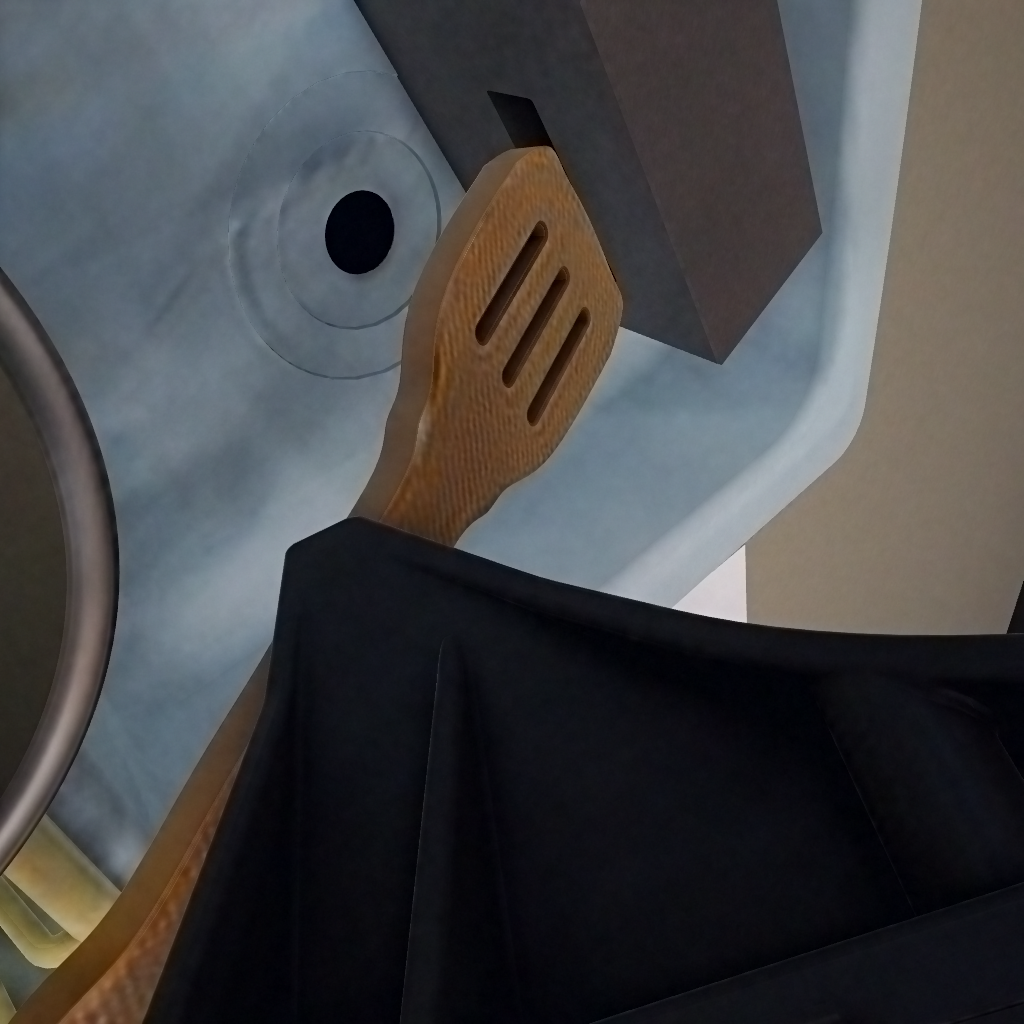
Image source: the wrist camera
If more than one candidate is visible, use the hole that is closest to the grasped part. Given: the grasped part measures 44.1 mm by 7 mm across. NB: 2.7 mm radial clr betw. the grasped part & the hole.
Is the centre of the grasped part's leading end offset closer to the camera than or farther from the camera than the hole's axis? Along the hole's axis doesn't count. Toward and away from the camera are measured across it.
Closer
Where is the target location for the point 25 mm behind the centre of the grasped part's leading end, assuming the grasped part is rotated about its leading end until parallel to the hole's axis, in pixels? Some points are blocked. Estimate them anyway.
(492, 331)
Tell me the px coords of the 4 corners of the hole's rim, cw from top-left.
(485, 89), (531, 99), (617, 282), (577, 268)
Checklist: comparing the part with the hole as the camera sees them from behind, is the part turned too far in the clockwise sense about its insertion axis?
No
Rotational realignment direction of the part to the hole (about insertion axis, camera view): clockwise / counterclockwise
clockwise
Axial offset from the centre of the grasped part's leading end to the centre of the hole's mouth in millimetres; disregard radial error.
13.0 mm
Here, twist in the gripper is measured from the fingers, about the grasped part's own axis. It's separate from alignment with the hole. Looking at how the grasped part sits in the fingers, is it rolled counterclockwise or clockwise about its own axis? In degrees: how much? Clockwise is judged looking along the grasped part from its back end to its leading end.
1° clockwise
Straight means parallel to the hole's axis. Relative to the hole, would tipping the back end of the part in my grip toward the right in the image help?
No
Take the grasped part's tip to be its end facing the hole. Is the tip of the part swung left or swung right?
It's swung left.
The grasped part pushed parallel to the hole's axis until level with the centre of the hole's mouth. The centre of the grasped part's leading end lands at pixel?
(619, 175)
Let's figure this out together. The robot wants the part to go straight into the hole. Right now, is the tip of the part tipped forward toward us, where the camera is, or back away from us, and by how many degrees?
Back away from us, 16 degrees.
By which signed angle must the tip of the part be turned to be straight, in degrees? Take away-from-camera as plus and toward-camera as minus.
-16°
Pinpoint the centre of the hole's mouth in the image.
(557, 194)
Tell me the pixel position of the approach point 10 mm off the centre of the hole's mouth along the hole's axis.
(527, 229)
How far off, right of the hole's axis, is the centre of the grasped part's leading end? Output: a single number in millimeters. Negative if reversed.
7.0
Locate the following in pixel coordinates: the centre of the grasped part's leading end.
(577, 227)
